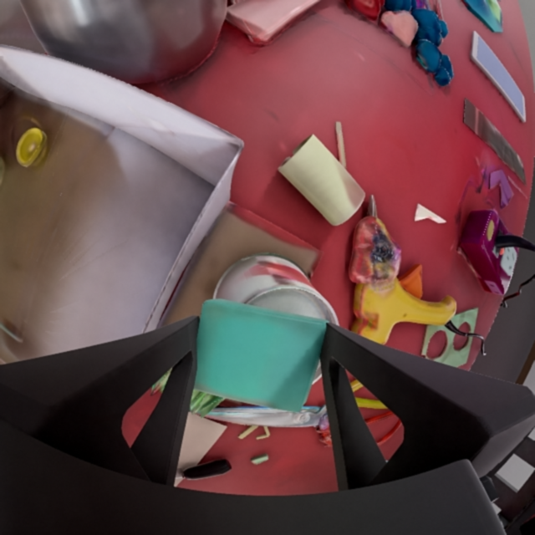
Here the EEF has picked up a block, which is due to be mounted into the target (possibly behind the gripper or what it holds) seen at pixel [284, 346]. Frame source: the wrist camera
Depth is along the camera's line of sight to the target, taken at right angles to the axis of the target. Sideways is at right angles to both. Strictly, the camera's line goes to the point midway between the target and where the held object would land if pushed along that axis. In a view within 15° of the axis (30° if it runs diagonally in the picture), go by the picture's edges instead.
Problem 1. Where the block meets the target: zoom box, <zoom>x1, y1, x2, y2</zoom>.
<zoom>120, 180, 410, 470</zoom>
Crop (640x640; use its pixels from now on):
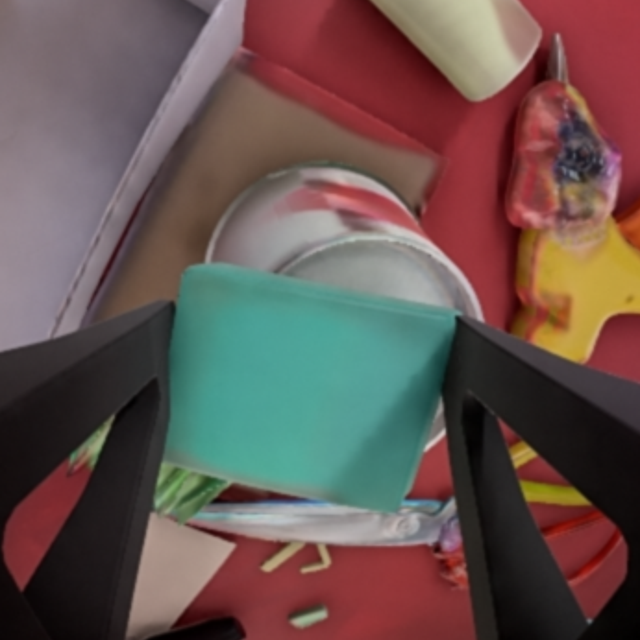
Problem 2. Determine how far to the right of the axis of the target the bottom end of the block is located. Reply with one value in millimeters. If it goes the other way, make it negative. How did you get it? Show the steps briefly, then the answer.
Leading end at [315, 389], target at [363, 367]
Gap along the axis ≈ 6.8 mm
Pushed straight in, it lands at [309, 374]
Its miss has a component of 51.8 px to the left
Scale that way ≈ 5.14 px/mm
Offset = 51.8 / 5.14 = 10.1 mm
Answer: -10.1
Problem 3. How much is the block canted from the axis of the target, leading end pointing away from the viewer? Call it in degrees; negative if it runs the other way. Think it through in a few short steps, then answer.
Leading end at [315, 389]
10 mm back along its center line: [315, 414]
If it were straight, that would be at [325, 414]
The difference has a component of 4.1 px toward the viewer
At about 5.12 px/mm, that's 4.1 / 5.12 = 0.8 mm
Its tail end leans asin(0.8 / 10) = 5° that way, so its leading end points away from the viewer
Answer: 5
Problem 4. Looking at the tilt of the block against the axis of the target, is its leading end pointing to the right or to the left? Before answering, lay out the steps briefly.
Leading end at [315, 389]
10 mm back along its center line: [315, 414]
If it were straight, that would be at [325, 414]
The difference has a component of 8.6 px to the left
At about 5.99 px/mm, that's 8.6 / 5.99 = 1.4 mm
Its tail end leans asin(1.4 / 10) = 8° that way, so its leading end points to the right
Answer: Right
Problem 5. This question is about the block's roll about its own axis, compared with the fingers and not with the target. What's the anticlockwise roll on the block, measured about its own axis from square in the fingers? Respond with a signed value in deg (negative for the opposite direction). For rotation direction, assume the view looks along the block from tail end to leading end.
-9
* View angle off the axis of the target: 28°
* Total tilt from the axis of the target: 9°
